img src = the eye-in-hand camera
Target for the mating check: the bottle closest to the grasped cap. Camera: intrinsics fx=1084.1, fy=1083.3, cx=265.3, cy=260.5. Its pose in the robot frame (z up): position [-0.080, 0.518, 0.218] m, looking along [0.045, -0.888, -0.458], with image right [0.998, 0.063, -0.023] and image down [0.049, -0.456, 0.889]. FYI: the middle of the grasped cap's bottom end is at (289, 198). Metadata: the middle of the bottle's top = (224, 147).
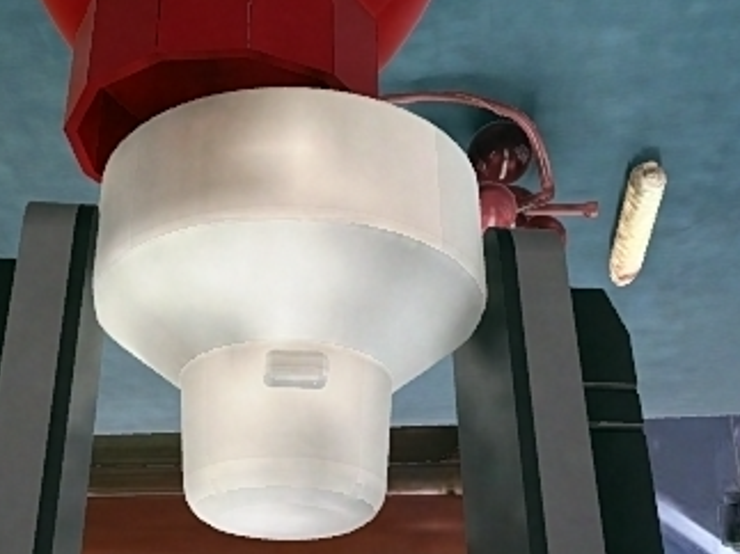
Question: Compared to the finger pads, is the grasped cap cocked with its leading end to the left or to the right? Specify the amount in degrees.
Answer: 0°
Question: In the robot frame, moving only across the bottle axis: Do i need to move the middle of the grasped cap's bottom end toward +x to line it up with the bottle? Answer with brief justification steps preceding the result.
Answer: Move to the right ≈ -7.5 mm, along [1.00, 0.04, 0.00]
Move further from the camera ≈ -2.1 mm, along [0.04, -1.00, 0.00]
x: -7.5 × 1.0 + -2.1 × 0.04 = -7.6 mm
Final answer: no
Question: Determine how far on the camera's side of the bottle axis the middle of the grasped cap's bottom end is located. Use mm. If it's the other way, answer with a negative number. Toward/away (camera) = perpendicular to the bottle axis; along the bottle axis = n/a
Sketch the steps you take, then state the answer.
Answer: Leading end at (289, 198), bottle at (224, 147)
Gap along the axis ≈ 5.2 mm
Pushed straight on, it lands at (289, 159)
Its miss has a component of 10.0 px further from the camera
Scale that way ≈ 4.83 px/mm
Offset = 10.0 / 4.83 = 2.1 mm
Final answer: -2.1
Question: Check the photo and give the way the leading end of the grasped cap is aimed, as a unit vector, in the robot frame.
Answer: [0.00, -0.02, -1.00]
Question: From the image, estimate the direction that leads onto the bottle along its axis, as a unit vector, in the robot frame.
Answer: [0.00, 0.00, -1.00]
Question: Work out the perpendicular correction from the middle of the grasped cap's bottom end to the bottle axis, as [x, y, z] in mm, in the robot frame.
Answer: [-7.5, 1.8, 0.0]
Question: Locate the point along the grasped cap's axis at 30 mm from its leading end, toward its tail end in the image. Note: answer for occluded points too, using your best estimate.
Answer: (285, 457)
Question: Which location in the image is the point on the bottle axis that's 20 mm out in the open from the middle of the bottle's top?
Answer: (216, 308)
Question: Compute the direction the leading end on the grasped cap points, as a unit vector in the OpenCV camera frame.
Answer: [0.02, -0.88, 0.47]
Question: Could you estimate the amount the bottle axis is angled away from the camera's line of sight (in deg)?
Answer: 57°
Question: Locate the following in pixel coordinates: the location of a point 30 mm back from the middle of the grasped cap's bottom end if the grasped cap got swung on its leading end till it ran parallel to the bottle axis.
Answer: (285, 459)
